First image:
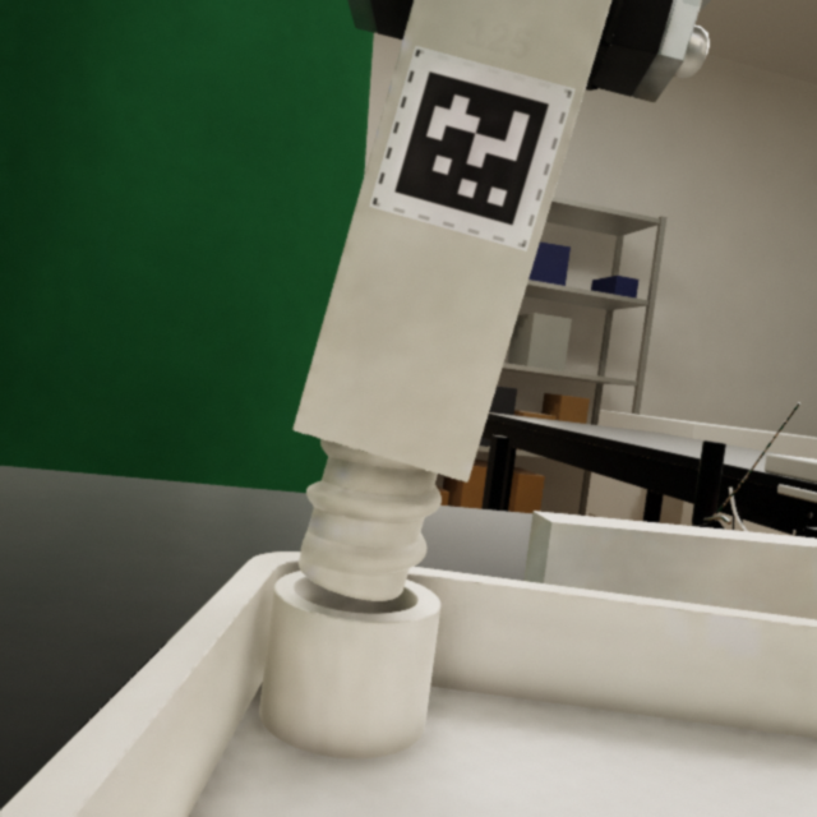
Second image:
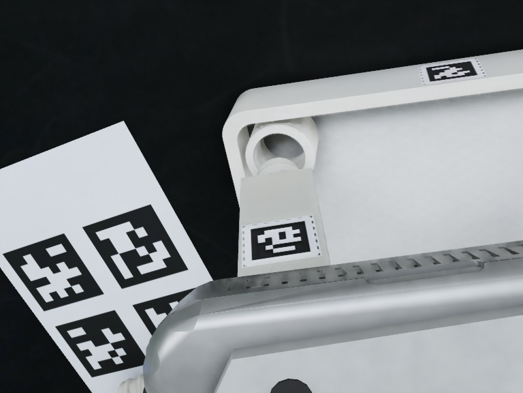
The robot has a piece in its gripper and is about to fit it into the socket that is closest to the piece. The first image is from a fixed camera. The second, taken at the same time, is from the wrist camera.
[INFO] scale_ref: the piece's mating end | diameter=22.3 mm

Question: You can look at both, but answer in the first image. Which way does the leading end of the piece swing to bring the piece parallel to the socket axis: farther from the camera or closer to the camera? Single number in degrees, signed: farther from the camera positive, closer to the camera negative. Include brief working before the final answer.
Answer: If it were straight, the piece would be seen about 74° from end-on
It's seen about 72° from end-on
Its back end leans 74 - 72 = 2° closer to the camera, so its leading end points farther from the camera
=> -2
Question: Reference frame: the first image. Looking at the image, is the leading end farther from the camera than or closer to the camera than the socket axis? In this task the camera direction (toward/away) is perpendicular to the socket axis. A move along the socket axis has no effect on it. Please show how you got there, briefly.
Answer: The first image: leading end at (349, 580), socket at (356, 591)
The second image: leading end at (278, 176), socket at (279, 157)
Let g be the gap along the axis, d the offset away from the first image's camera, and s the offset to the right in the first image
s ≈ -1.6 mm
In the first image it looks 1.9 mm out along the axis: 0.96 g + 0.29 d = 1.9
In the second image it looks 8.5 mm out along the axis: 0.45 g - 0.79 d - 0.42 s = 8.5
Solving: g = 4.2 mm, d = -7.5 mm
=> Closer
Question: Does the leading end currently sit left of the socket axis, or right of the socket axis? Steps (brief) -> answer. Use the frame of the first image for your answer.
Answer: Leading end at (349, 580), socket at (356, 591)
Gap along the axis ≈ 4.3 mm
Pushed straight in, it lands at (346, 602)
Its miss has a component of 8.1 px left
Scale that way ≈ 5.23 px/mm
Offset = 8.1 / 5.23 = 1.5 mm
=> Left
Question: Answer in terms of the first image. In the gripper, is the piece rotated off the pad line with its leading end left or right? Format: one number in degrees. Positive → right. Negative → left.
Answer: -1
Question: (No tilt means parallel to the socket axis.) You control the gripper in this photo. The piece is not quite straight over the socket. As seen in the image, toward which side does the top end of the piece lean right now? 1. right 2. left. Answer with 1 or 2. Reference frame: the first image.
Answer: 1
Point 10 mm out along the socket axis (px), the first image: (362, 541)
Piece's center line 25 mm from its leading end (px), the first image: (386, 451)
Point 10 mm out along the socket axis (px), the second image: (276, 167)
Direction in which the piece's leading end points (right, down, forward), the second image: [-0.01, -0.48, 0.88]
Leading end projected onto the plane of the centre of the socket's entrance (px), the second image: (279, 172)
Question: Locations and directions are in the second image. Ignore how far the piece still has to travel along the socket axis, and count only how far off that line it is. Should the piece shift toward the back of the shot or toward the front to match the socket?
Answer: Toward the front
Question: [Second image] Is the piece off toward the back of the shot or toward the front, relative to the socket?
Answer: Toward the back
